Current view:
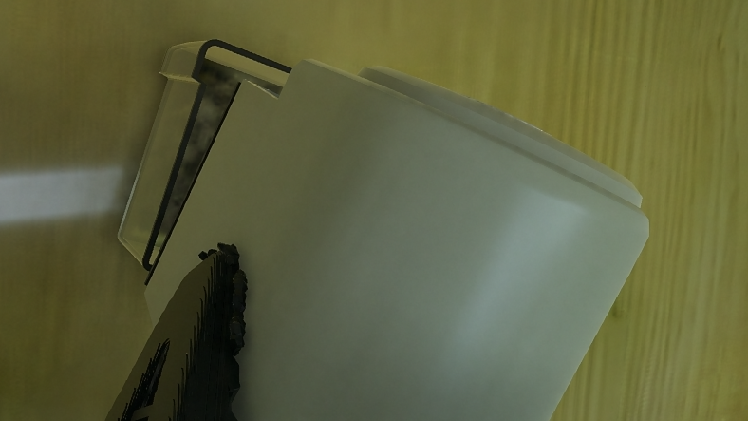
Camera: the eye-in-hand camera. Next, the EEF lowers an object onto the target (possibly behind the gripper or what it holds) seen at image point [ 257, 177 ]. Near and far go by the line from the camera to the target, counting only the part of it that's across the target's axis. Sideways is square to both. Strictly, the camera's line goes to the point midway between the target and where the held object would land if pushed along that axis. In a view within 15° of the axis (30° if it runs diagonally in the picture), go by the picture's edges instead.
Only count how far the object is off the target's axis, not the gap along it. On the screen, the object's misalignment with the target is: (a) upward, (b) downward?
(b) downward

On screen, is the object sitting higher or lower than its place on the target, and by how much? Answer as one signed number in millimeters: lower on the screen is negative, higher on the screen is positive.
-6.0 mm

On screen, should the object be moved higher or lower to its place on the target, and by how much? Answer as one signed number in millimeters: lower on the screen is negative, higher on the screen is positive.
+6.0 mm

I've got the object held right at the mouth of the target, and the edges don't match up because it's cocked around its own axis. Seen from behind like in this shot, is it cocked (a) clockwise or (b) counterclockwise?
a

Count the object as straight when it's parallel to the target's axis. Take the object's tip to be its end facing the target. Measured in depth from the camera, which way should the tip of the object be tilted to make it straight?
Toward the camera

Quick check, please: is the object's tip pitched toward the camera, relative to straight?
No

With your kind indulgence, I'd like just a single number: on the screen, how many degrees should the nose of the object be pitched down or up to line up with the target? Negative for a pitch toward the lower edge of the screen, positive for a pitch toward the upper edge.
-8°

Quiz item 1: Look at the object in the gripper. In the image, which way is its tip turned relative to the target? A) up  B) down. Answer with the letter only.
A
